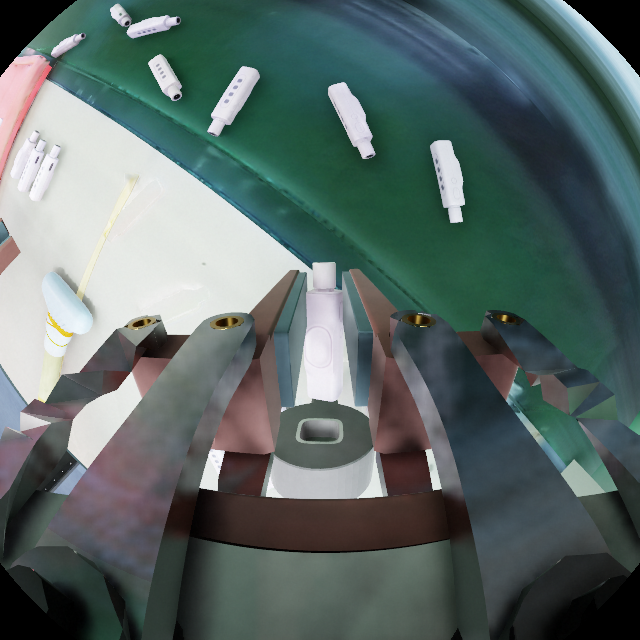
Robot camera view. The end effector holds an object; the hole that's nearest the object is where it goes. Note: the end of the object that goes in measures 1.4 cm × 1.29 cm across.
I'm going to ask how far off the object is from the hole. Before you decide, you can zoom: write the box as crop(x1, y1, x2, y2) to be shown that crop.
crop(190, 240, 410, 460)
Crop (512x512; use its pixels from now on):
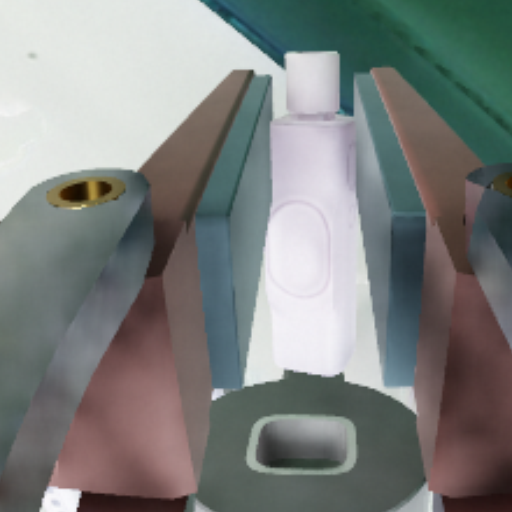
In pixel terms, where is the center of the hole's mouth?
(302, 443)
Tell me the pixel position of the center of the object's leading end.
(315, 358)
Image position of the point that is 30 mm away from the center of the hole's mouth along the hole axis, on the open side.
(298, 300)
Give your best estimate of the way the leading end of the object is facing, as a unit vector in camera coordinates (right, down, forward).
[0.02, 0.97, 0.25]
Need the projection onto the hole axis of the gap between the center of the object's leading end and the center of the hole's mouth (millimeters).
13.5 mm
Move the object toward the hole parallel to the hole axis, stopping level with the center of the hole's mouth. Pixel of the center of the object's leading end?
(316, 416)
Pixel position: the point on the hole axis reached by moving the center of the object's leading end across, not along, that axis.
(300, 383)
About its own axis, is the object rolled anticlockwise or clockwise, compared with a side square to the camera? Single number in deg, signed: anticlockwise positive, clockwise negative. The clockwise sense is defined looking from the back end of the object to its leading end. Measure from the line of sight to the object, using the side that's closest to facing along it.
-20.8
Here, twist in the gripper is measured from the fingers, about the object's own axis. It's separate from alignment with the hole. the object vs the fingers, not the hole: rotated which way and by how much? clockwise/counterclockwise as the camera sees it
clockwise, 20.3°
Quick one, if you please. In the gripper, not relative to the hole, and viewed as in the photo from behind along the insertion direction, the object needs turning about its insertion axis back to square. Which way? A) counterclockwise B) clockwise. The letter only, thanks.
A
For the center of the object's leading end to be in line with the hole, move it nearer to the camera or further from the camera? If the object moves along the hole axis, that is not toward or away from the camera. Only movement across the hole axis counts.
Nearer
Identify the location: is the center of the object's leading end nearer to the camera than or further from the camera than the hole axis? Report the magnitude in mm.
Further, 8.9 mm
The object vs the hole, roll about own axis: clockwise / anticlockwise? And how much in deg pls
Clockwise, 18.2°
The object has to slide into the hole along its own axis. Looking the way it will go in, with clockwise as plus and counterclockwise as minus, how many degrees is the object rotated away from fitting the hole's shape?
+18.2°
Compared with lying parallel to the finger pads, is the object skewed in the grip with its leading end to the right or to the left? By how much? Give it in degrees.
Left, 0.1°
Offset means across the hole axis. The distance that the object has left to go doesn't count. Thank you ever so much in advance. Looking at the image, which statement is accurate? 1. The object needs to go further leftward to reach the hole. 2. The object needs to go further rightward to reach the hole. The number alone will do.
1
